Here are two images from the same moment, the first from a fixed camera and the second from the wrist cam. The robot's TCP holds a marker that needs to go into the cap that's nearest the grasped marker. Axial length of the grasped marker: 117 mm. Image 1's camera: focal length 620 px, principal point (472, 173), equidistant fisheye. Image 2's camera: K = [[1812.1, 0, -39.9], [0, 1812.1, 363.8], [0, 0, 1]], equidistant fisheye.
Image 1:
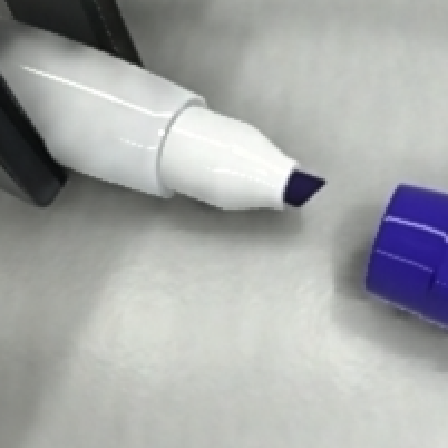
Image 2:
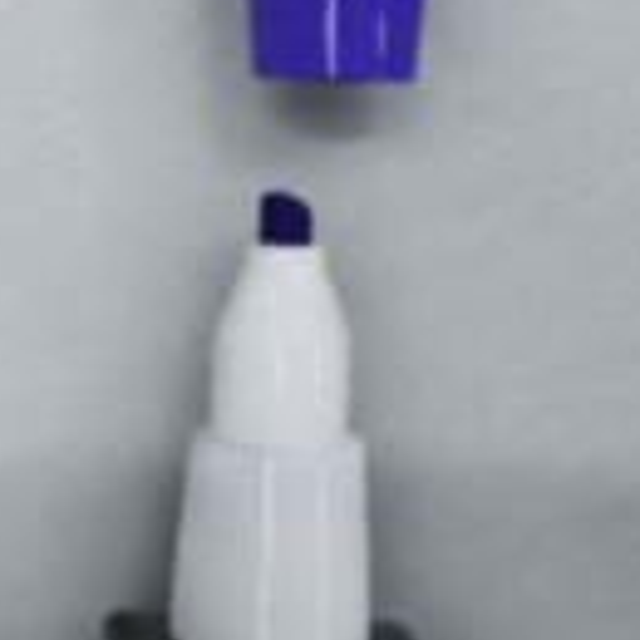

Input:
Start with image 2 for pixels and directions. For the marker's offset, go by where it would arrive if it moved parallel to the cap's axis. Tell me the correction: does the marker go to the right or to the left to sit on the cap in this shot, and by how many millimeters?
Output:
To the right, 4.3 millimeters
